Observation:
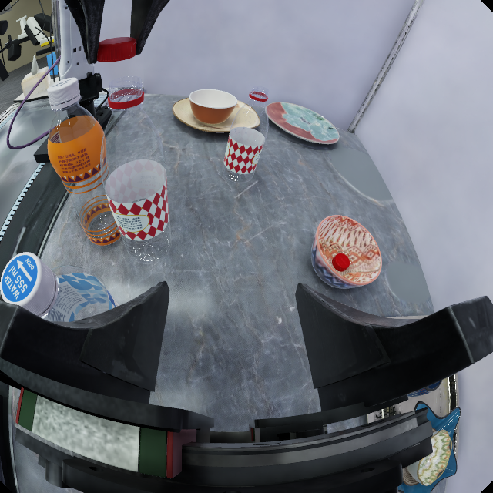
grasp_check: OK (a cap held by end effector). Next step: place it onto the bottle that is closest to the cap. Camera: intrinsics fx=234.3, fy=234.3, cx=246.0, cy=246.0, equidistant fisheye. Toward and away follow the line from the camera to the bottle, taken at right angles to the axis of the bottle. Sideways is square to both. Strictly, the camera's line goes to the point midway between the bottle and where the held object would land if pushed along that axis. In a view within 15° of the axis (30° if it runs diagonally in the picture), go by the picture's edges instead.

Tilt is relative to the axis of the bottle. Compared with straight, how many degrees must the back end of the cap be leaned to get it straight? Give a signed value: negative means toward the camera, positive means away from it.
+3°
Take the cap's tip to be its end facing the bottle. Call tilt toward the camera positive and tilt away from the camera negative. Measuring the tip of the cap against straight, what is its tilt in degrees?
-3°
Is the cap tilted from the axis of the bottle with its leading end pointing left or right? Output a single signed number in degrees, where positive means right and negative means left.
-2
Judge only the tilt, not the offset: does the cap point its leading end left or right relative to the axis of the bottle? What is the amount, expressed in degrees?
Left, 2°
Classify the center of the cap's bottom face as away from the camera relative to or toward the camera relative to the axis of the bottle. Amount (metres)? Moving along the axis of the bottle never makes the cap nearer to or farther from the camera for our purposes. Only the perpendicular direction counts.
Can't tell exactly from this view: somewhere between 0.000 m and 0.011 m away. A closer look or another angle would help.
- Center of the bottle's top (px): (125, 80)
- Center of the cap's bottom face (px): (116, 56)
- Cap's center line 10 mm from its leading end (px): (116, 43)
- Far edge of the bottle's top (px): (124, 76)
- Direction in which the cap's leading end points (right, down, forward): [-0.27, 0.48, 0.83]
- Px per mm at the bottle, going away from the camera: 0.4
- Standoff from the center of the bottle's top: 0.019 m
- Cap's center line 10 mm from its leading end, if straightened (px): (116, 43)
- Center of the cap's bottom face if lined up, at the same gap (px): (124, 56)
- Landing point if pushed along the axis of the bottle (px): (117, 80)
